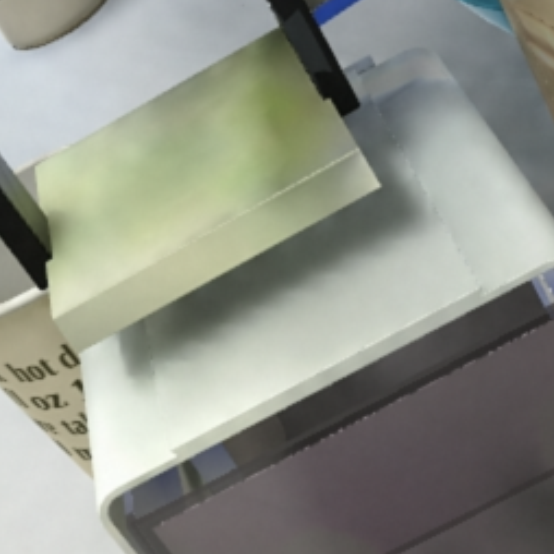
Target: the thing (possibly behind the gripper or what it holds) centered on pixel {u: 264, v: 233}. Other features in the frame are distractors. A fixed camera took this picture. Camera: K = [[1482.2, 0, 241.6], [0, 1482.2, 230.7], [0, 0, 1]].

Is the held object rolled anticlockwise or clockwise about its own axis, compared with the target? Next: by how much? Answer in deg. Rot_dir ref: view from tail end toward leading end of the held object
Anticlockwise, 1 deg

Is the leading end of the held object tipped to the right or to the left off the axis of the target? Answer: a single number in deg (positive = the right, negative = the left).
1

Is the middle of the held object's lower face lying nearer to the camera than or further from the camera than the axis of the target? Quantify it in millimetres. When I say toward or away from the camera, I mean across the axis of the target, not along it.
Further, 6 mm

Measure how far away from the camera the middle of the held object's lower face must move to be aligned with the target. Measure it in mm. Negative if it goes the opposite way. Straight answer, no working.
-6

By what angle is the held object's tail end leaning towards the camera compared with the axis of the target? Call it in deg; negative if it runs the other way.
-1

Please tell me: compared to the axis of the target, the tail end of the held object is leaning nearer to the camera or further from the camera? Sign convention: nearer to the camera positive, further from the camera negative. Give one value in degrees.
-1
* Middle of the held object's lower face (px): (200, 192)
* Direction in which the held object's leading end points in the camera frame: [0.48, 0.74, 0.48]
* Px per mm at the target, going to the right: 4.2
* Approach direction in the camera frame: [0.46, 0.73, 0.50]
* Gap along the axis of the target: 16 mm
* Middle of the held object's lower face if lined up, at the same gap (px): (233, 184)
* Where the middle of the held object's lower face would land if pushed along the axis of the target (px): (231, 240)
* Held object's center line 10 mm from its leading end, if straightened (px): (180, 160)
